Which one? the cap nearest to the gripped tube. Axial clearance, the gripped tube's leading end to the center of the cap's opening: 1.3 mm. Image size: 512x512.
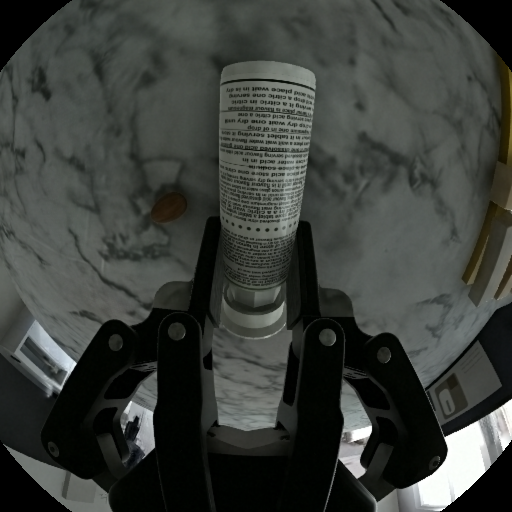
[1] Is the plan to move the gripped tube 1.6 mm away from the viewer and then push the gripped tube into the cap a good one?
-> Not yet. That move goes the wrong way. Tilt the gripped tube's back end 4.2° away from the viewer, pivoting on its leading end. Move the gripped tube 1.6 mm toward the viewer. Then push it straight in.

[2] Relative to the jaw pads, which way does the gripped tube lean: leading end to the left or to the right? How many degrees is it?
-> Right, 0.7°

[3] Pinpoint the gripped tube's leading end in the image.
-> [254, 288]

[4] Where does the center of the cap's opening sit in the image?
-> [254, 292]

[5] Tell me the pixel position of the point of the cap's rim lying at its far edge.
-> [255, 276]

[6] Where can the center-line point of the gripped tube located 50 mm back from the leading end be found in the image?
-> [261, 181]

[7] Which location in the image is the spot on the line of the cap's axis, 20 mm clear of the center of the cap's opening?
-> [256, 256]

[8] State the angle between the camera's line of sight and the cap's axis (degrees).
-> 48.4°

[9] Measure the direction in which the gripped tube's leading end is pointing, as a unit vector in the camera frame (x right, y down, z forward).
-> [-0.05, 0.81, 0.59]

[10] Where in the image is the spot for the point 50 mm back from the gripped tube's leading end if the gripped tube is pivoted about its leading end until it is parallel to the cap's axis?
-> [260, 179]

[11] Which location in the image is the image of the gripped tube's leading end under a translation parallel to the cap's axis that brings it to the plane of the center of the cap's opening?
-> [254, 290]
